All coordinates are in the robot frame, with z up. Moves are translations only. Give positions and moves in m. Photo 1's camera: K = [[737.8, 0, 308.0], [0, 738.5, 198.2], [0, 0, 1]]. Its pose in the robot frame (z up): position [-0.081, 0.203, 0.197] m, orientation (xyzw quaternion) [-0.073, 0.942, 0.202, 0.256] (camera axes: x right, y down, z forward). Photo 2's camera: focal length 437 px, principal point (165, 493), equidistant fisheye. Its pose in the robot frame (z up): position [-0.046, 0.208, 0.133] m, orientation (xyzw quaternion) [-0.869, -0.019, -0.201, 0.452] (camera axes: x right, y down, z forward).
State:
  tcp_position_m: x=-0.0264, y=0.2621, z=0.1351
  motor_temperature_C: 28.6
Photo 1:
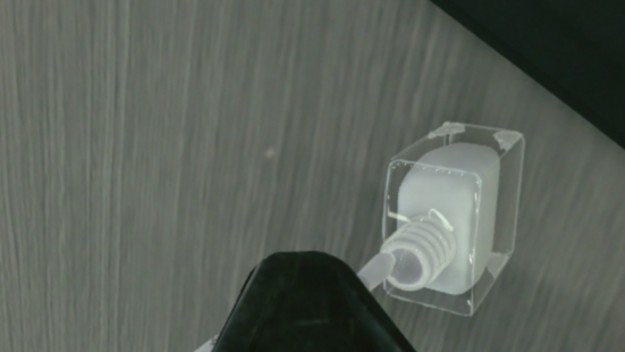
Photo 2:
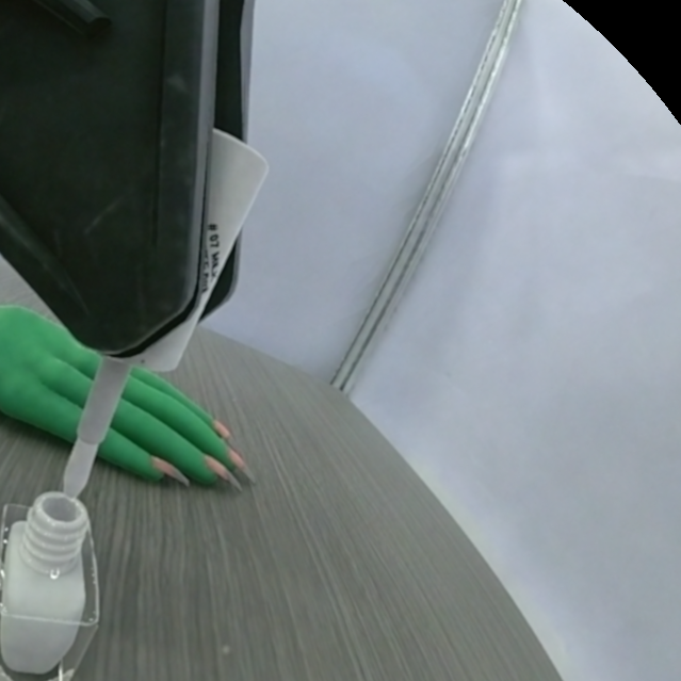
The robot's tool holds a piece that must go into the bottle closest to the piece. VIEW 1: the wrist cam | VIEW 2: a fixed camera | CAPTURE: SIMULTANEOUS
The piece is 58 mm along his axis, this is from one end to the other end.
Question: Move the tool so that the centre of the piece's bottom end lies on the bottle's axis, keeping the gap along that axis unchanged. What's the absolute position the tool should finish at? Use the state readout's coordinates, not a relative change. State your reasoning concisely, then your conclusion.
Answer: Now at x=-0.0264, y=0.2621, z=0.1351
Move by x=0.0001, y=0.0051, z=0.0000
x: -0.0264 + 0.0001 = -0.0263
y: 0.2621 + 0.0051 = 0.2672
z: 0.1351 + 0.0000 = 0.1351
Answer: x=-0.0263, y=0.2672, z=0.1351
